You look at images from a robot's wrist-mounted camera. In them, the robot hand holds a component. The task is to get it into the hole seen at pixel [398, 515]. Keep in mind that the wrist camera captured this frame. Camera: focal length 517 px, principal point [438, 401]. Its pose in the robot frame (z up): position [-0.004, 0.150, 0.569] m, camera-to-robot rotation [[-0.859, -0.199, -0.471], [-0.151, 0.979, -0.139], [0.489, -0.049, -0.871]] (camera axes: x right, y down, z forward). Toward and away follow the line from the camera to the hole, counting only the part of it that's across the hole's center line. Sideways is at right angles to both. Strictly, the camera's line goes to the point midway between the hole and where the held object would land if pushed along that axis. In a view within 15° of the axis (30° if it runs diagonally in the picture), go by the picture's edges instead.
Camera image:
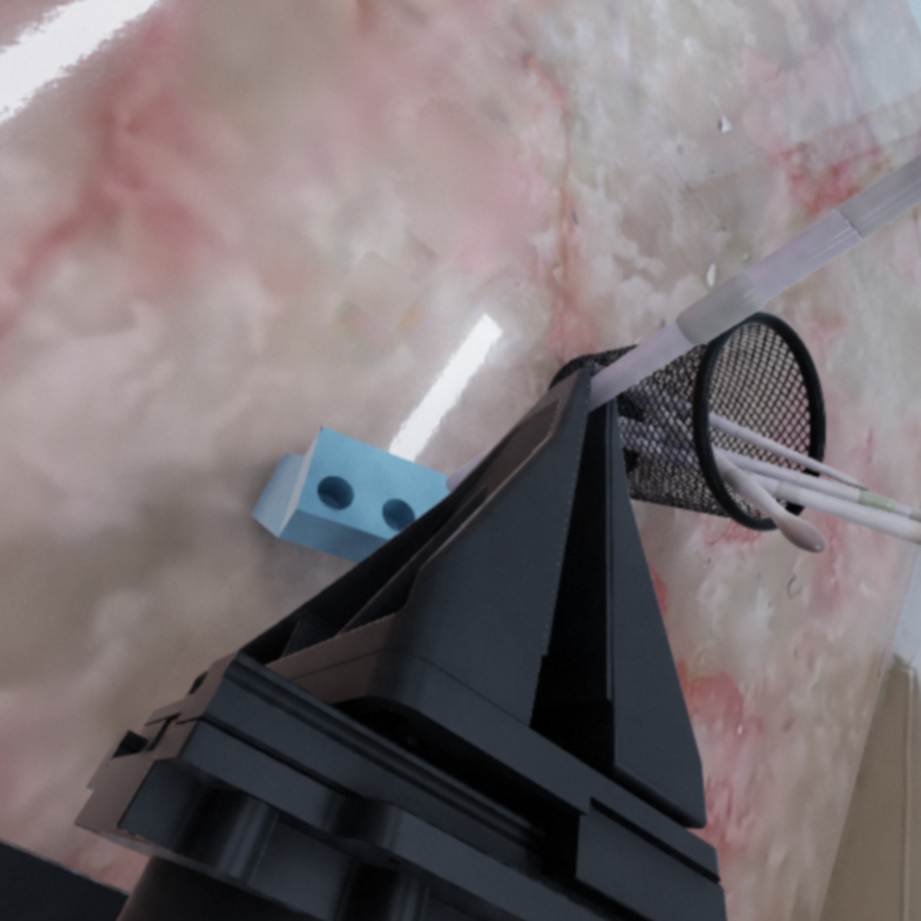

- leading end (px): [450, 488]
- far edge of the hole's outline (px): [408, 504]
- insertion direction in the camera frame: [-0.48, 0.62, 0.63]
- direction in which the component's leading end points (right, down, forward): [-0.61, 0.51, 0.60]
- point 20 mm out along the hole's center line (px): [428, 481]
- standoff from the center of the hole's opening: 17 mm
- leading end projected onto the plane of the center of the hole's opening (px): [423, 516]
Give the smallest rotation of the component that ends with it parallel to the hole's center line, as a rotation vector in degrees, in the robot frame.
[5, 7, 5]
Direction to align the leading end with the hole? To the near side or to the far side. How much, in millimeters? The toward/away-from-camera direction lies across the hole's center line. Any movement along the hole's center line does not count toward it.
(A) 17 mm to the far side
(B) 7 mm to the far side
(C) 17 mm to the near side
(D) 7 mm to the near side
D
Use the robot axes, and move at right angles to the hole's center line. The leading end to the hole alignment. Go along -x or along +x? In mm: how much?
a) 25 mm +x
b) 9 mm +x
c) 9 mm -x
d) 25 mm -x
b
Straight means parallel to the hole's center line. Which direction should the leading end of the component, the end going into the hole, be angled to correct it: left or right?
right
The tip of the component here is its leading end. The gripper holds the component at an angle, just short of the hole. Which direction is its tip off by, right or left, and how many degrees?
Left, 9 degrees
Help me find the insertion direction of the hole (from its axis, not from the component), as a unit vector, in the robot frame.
[-0.01, 0.59, -0.81]
